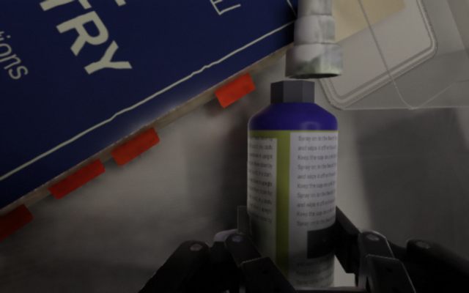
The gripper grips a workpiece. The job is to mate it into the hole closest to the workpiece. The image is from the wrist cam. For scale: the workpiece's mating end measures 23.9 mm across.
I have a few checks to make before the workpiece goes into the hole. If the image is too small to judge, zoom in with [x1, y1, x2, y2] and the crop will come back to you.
[210, 0, 450, 240]
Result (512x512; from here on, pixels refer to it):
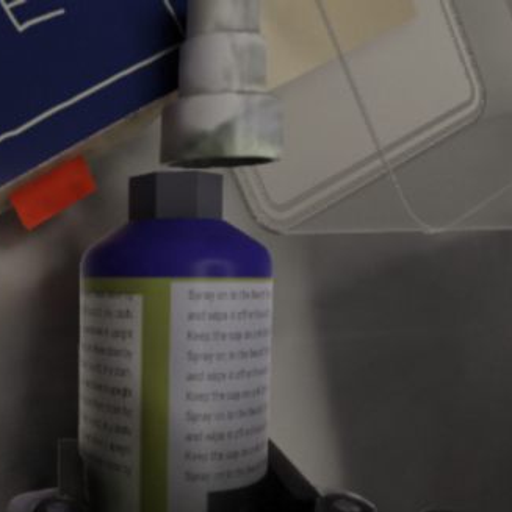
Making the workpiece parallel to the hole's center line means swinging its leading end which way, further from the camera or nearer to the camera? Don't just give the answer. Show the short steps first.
If it were straight, the workpiece would be seen about 86° from end-on
It's seen about 80° from end-on
Its back end leans 86 - 80 = 6° nearer to the camera, so its leading end points further from the camera
Answer: Nearer
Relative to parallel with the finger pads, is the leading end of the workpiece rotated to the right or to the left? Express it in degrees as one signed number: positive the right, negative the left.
1
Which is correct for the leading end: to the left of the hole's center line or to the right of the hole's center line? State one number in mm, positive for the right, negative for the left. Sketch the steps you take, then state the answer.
Leading end at (174, 179), hole at (219, 162)
Gap along the axis ≈ 4.0 mm
Pushed straight in, it lands at (174, 164)
Its miss has a component of 44.5 px to the left
Scale that way ≈ 3.88 px/mm
Offset = 44.5 / 3.88 = 11.5 mm
Answer: -11.5
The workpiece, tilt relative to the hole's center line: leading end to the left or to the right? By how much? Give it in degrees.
0 degrees
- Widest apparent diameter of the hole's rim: 107 px
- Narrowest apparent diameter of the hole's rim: 9 px
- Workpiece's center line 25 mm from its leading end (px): (173, 272)
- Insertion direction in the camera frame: [-0.02, -0.99, -0.17]
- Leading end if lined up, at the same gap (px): (218, 178)
